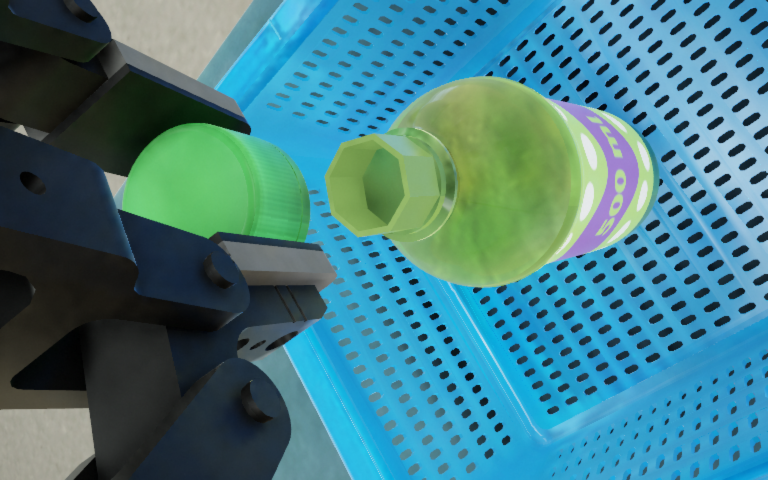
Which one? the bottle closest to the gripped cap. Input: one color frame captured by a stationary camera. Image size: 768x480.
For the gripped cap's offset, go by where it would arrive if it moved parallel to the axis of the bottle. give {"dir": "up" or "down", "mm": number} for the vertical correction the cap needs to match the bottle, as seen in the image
{"dir": "up", "mm": 4.8}

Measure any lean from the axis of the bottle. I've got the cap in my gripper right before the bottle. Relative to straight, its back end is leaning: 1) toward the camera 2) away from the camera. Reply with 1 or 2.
1

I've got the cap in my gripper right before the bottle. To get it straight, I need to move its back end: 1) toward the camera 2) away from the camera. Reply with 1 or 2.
2

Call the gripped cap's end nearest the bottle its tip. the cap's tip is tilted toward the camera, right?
no

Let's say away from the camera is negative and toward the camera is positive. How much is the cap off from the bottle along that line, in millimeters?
-5.5 mm

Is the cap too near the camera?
No

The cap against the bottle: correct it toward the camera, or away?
toward the camera

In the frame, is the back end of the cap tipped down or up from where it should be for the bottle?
up
